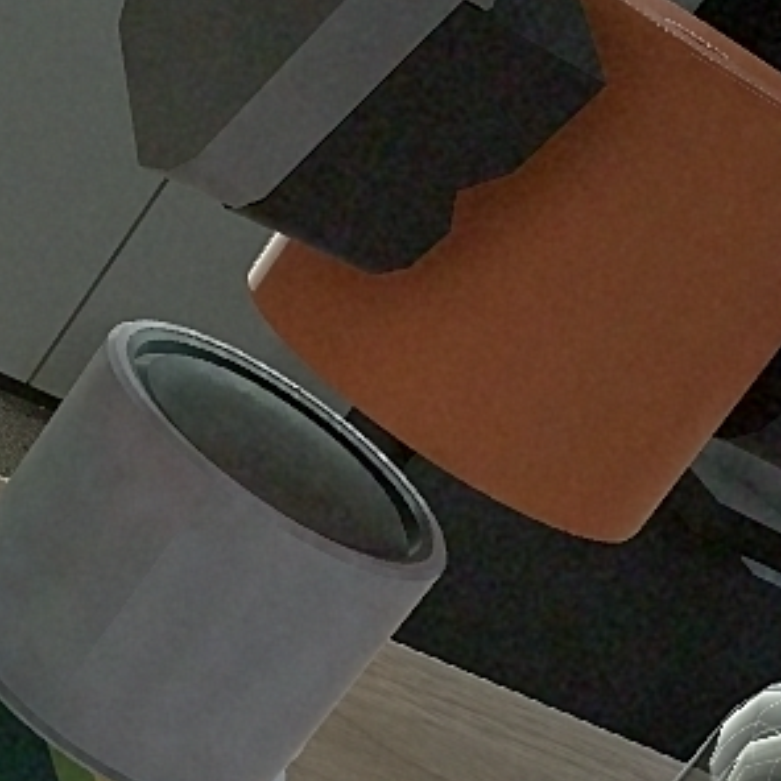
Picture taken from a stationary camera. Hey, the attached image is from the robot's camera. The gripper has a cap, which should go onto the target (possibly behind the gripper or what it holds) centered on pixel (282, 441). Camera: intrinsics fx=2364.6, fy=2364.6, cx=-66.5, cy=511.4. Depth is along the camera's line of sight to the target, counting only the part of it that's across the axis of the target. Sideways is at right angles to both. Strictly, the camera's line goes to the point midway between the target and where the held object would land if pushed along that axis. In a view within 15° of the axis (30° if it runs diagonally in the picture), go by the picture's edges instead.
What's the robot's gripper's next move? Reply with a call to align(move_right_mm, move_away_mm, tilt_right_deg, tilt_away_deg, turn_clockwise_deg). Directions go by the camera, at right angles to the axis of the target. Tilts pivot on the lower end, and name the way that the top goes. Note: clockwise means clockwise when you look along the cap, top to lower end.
align(-5.9, 1.5, 2, -1, 0)
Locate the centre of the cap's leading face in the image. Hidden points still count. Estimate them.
[441, 398]
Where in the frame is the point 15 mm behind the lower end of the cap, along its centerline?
[597, 181]
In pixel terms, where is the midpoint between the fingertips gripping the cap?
[497, 293]
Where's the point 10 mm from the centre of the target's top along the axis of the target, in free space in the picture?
[380, 308]
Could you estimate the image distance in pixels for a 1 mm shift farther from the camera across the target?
5.0
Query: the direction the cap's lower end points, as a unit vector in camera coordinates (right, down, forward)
[-0.50, 0.78, 0.38]
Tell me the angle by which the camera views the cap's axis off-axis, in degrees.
77
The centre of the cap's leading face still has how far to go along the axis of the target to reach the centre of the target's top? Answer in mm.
8.2 mm
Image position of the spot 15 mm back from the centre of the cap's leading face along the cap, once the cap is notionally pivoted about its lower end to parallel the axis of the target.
[604, 186]
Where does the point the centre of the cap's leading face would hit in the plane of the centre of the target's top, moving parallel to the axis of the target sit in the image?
[358, 506]
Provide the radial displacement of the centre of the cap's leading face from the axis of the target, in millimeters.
6.1
